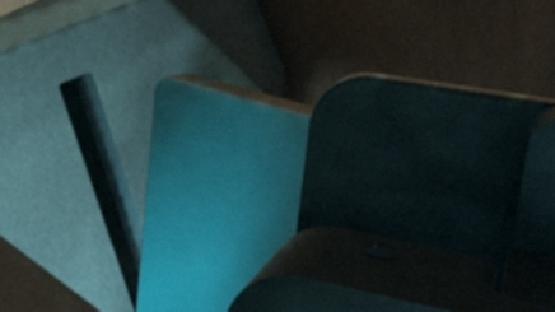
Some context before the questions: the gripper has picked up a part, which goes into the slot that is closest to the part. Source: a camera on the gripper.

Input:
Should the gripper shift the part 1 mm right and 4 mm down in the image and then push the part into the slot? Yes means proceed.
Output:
No. Tilt the part's rear end 17.6 deg left and 4.2 deg up in the image, pivoting on its leading end. Roll it 21.2 deg counterclockwise, as seen from its rear end. Then make that move, and guide it straight in.
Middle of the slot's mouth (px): (117, 208)
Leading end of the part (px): (154, 222)
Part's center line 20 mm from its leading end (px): (210, 247)
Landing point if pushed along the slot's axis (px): (115, 195)
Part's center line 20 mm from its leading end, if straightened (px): (189, 247)
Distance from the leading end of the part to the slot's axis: 4 mm
